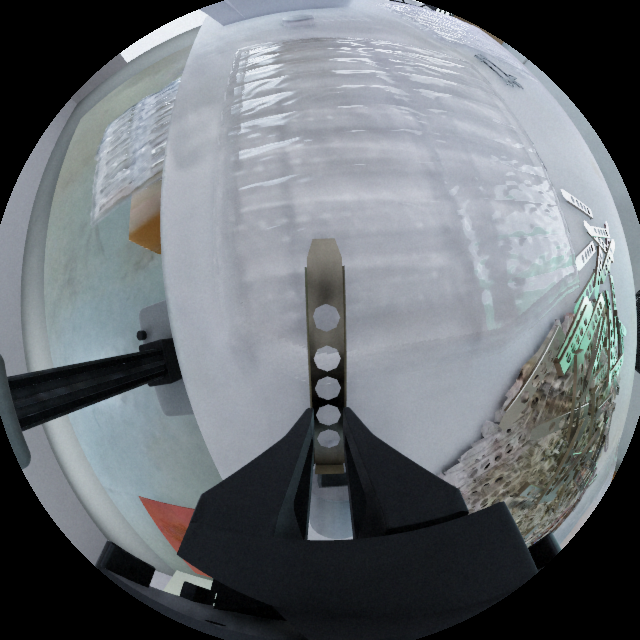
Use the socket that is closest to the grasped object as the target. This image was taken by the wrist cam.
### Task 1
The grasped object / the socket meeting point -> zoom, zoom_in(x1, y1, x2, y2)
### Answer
zoom_in(260, 380, 410, 530)
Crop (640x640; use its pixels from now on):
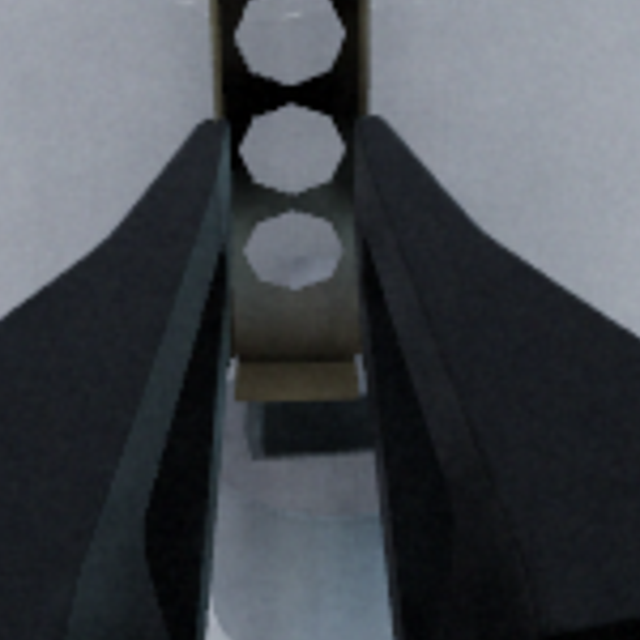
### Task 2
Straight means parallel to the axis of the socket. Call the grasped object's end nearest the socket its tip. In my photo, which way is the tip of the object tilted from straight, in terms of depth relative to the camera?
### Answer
Away from the camera
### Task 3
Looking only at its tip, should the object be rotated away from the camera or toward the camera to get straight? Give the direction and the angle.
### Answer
Toward the camera, 7°
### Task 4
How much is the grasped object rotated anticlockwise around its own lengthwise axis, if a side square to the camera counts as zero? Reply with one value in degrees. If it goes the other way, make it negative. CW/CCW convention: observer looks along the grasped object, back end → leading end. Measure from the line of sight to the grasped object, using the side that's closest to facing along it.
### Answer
0
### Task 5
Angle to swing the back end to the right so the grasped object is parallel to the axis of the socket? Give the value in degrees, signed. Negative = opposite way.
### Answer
-1
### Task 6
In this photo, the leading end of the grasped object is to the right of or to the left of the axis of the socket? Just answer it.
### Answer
Left
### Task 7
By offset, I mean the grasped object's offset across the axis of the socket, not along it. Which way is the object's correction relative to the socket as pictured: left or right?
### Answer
Right
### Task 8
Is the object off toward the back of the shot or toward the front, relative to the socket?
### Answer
Toward the back
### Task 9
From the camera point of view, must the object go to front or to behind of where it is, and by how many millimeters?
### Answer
To front, 3 mm
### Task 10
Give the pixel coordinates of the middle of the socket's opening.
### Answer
(335, 424)
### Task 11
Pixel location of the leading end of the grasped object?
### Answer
(296, 380)
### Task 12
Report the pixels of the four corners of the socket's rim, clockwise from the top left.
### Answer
(256, 402), (407, 392), (420, 444), (257, 455)
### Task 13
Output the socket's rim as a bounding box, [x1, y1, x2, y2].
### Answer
[256, 392, 420, 455]
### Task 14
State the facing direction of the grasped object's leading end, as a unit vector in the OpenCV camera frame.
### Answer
[0.03, 0.99, 0.13]
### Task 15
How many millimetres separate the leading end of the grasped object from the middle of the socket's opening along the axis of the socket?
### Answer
6 mm
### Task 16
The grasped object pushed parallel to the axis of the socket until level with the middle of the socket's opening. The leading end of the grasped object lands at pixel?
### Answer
(297, 411)
